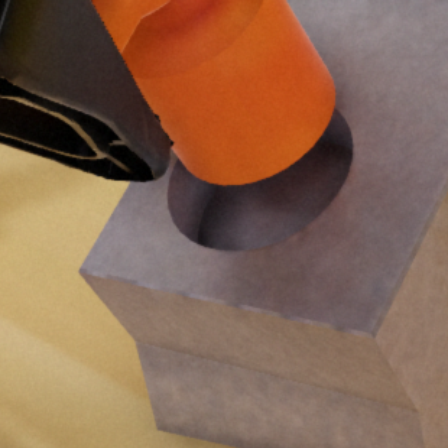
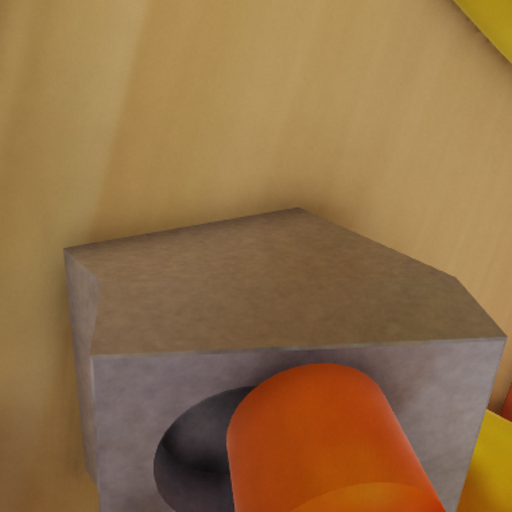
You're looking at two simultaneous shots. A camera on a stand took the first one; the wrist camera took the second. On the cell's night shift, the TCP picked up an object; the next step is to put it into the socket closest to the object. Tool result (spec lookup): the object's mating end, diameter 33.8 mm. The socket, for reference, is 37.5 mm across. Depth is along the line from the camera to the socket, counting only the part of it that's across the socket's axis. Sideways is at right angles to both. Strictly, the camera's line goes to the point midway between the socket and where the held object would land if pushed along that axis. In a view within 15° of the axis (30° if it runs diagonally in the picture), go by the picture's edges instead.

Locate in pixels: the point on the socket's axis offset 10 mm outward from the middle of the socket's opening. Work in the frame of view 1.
[237, 136]
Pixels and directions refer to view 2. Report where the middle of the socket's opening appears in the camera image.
[248, 460]
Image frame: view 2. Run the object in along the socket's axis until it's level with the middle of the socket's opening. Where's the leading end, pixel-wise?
[309, 428]
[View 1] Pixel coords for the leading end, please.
[254, 116]
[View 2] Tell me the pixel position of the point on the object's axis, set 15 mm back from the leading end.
[327, 489]
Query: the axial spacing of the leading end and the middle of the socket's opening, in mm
0.3 mm
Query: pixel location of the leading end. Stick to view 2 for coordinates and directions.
[309, 430]
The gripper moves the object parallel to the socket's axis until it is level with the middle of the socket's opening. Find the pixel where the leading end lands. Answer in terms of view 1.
[254, 117]
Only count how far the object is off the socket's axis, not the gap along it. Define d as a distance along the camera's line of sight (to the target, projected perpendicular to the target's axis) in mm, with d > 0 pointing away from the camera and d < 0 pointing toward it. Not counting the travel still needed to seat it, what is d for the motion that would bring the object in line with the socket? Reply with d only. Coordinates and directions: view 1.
-12.9
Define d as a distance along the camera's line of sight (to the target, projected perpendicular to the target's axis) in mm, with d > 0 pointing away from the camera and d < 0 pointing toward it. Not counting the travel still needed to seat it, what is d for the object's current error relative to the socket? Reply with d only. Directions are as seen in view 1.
12.9
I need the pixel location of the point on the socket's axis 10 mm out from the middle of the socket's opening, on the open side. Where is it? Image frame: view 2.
[255, 500]
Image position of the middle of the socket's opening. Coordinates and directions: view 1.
[258, 170]
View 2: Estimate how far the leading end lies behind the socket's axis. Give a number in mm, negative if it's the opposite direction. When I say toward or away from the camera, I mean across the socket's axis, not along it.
-3.9
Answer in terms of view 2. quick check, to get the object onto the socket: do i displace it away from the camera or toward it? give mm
away from the camera, 3.9 mm
